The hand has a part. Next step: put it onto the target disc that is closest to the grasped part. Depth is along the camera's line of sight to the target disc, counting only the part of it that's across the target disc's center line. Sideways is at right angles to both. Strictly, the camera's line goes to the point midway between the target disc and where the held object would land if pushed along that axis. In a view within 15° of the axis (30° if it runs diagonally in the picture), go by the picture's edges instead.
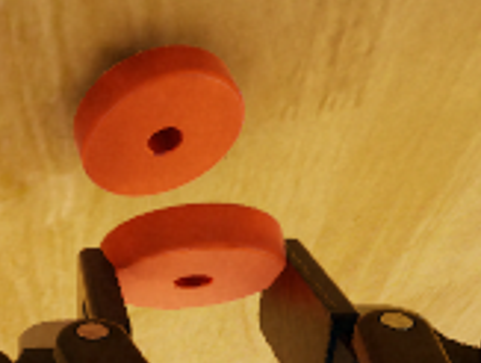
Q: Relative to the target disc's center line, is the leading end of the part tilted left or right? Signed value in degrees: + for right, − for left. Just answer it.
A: 16
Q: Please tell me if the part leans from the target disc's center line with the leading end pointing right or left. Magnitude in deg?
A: 16° right
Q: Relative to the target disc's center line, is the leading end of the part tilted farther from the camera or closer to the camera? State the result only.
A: Closer
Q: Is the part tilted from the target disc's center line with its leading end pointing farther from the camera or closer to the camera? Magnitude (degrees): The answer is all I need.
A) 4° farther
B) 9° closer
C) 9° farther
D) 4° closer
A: B
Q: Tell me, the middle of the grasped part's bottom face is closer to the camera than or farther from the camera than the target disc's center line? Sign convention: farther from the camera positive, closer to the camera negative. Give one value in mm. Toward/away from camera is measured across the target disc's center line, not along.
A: 2.7
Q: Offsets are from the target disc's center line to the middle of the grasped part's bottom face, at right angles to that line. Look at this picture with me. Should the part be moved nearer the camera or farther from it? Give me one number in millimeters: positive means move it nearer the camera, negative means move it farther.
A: +2.7 mm
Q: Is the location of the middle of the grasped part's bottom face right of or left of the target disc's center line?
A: Left
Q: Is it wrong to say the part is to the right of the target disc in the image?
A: Yes
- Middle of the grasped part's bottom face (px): (188, 239)
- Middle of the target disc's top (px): (165, 141)
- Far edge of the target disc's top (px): (184, 188)
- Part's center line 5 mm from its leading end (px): (190, 261)
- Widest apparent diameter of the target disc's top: 175 px
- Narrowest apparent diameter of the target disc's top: 109 px
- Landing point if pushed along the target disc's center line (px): (152, 155)
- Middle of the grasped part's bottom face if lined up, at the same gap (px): (202, 225)
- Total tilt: 18°
